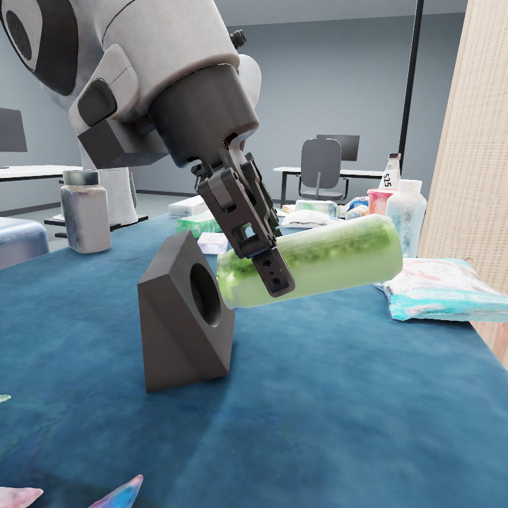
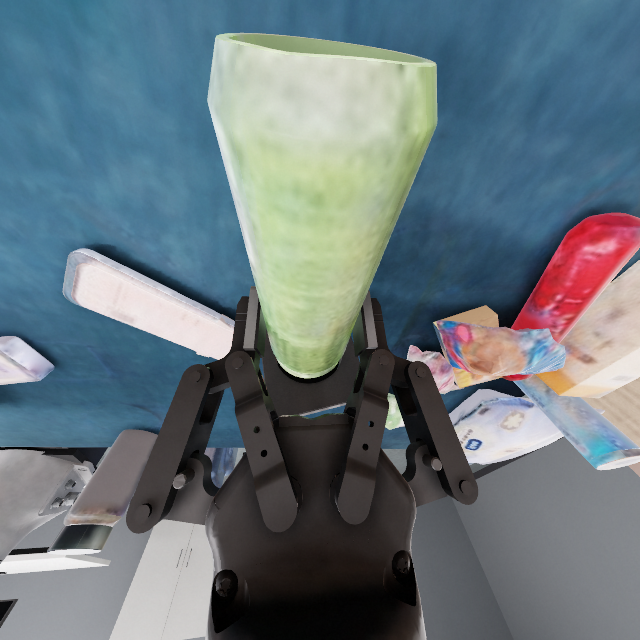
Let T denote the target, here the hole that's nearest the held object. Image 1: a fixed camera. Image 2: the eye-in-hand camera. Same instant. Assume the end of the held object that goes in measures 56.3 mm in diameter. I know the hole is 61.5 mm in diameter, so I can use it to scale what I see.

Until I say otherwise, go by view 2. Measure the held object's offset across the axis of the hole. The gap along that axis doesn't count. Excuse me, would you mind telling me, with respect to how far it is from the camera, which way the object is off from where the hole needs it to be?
Too near the camera

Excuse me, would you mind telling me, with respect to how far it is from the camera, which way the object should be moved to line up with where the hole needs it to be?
Farther from the camera

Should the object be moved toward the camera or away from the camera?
away from the camera

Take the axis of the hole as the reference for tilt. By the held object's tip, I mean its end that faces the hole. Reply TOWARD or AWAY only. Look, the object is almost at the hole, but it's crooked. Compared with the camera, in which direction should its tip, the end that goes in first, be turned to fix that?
AWAY
